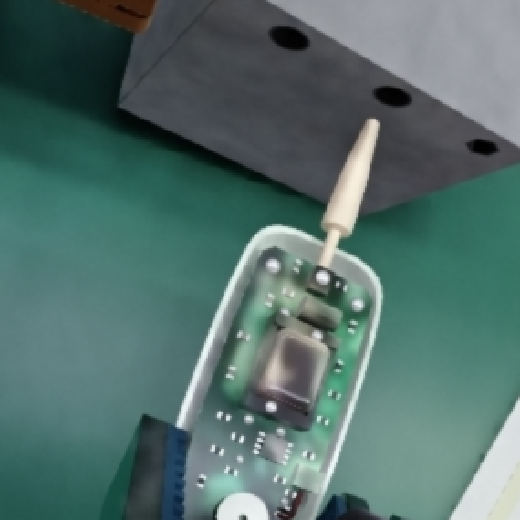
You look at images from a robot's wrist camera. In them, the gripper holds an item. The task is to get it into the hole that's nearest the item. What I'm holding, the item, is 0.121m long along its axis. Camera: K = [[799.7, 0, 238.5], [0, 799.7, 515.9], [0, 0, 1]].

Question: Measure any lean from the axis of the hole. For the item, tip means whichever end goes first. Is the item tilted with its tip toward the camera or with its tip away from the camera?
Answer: It's tilted 5° with its tip away from the camera.
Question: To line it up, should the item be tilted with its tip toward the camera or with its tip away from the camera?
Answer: Tilt it 5° with its tip toward the camera.
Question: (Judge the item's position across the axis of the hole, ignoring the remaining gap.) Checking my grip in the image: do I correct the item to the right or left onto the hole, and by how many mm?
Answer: Right, 2.7 mm
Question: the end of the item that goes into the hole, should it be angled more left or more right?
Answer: left
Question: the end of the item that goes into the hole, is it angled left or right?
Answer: right
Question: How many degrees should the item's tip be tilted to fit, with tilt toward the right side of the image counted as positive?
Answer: -4°
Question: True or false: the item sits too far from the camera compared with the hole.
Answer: False
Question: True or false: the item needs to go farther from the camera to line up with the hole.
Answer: True
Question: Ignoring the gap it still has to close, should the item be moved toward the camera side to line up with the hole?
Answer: No
